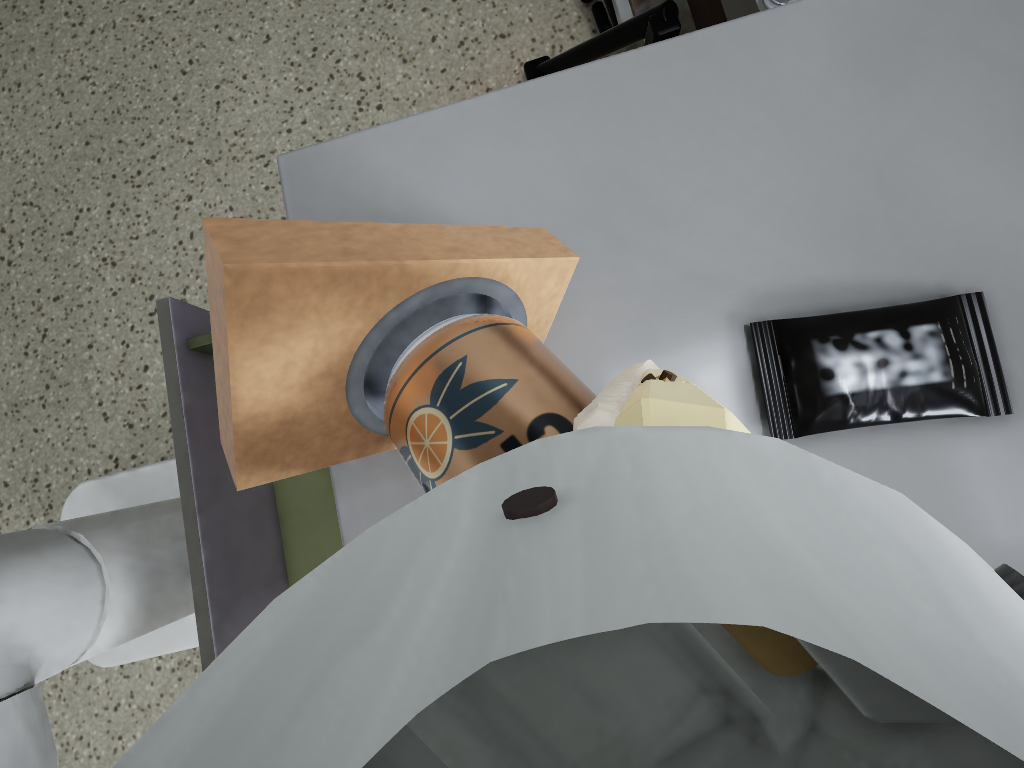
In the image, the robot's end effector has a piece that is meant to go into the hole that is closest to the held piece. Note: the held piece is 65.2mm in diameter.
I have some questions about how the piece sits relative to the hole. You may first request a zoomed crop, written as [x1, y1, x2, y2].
[310, 190, 620, 500]
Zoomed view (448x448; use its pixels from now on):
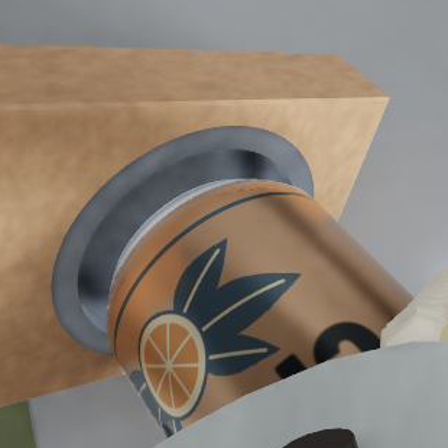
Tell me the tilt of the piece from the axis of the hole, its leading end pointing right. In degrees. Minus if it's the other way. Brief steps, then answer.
Leading end at (201, 259)
30 mm back along its center line: (263, 335)
If it were straight, that would be at (260, 336)
The difference has a component of 2.9 px right
At about 4.09 px/mm, that's 2.9 / 4.09 = 0.7 mm
Its back end leans asin(0.7 / 30) = 1° that way, so its leading end points left
Answer: -1
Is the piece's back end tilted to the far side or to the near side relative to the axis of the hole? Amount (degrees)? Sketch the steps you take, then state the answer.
Leading end at (201, 259)
30 mm back along its center line: (263, 335)
If it were straight, that would be at (260, 336)
The difference has a component of 1.0 px to the far side
At about 2.06 px/mm, that's 1.0 / 2.06 = 0.5 mm
Its back end leans asin(0.5 / 30) = 1° that way, so its leading end points to the near side
Answer: far side, 1 degree
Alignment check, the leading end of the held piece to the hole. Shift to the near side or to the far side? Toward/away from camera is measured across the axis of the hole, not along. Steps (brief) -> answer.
Leading end at (201, 259), hole at (194, 252)
Gap along the axis ≈ 6.6 mm
Pushed straight in, it lands at (189, 244)
Its miss has a component of 9.6 px to the near side
Scale that way ≈ 2.32 px/mm
Offset = 9.6 / 2.32 = 4.1 mm
Answer: far side
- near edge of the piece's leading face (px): (159, 204)
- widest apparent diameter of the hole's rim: 245 px
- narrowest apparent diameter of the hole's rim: 155 px
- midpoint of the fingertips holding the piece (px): (344, 404)
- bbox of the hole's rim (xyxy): [77, 149, 295, 340]
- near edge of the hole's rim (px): (140, 182)
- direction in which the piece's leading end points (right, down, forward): [-0.57, -0.64, 0.52]
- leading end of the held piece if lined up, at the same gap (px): (206, 267)
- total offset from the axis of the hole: 4.1 mm
